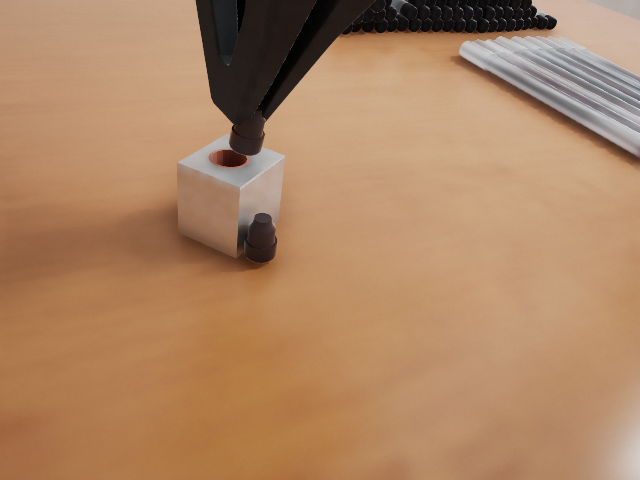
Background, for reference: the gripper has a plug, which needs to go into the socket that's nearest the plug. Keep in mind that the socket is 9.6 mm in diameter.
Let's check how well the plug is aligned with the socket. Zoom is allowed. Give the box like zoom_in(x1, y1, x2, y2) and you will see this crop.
zoom_in(190, 70, 310, 190)
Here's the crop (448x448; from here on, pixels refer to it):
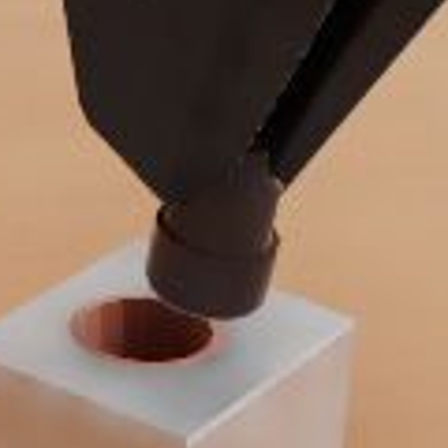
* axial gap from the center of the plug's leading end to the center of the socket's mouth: 3.3 mm
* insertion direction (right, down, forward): [-0.13, 0.80, 0.59]
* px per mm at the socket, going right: 13.6
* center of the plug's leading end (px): [203, 295]
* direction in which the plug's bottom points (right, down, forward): [-0.27, 0.76, 0.59]
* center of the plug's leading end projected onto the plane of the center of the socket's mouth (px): [201, 334]
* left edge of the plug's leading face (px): [141, 282]
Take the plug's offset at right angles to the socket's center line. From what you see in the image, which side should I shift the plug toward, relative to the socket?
The left
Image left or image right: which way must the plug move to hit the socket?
Image left
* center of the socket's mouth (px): [147, 329]
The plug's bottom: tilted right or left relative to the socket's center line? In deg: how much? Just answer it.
8.0° left
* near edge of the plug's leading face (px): [202, 326]
